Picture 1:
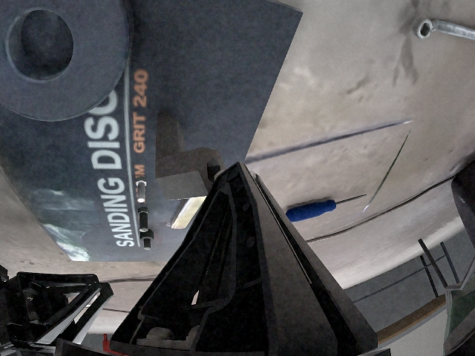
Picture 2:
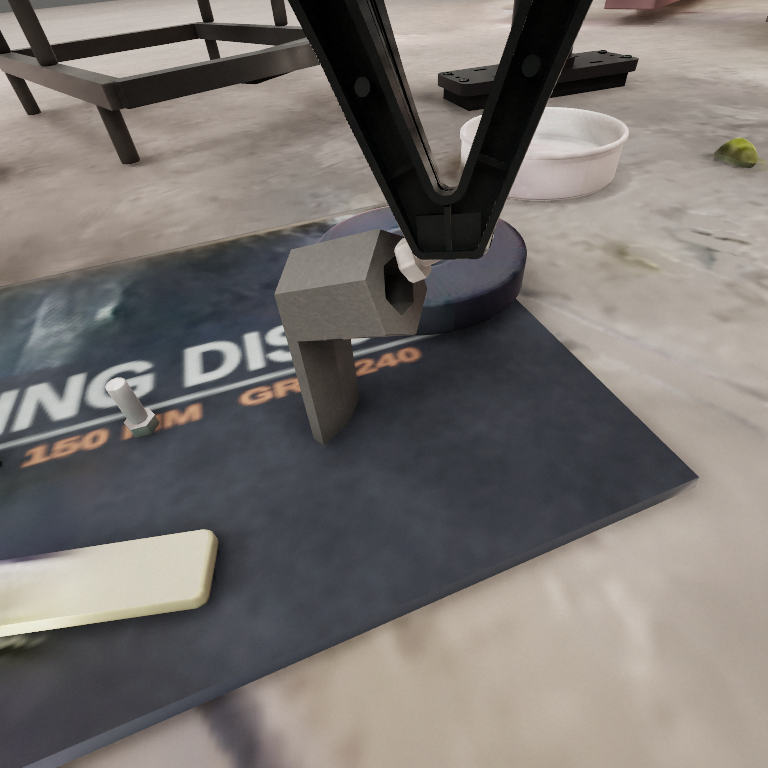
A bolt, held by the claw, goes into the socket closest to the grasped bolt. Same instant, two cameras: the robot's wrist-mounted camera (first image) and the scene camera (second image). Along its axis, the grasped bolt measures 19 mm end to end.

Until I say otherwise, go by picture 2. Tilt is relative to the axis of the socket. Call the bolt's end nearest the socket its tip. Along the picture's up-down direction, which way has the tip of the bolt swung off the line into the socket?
Downward
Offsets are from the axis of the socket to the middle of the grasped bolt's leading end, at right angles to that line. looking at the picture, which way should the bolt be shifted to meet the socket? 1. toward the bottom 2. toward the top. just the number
1
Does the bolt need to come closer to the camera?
No.
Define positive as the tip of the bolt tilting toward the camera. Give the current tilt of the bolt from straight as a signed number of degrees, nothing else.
8
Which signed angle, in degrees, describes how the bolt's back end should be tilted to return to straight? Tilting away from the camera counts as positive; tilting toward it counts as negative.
-8°
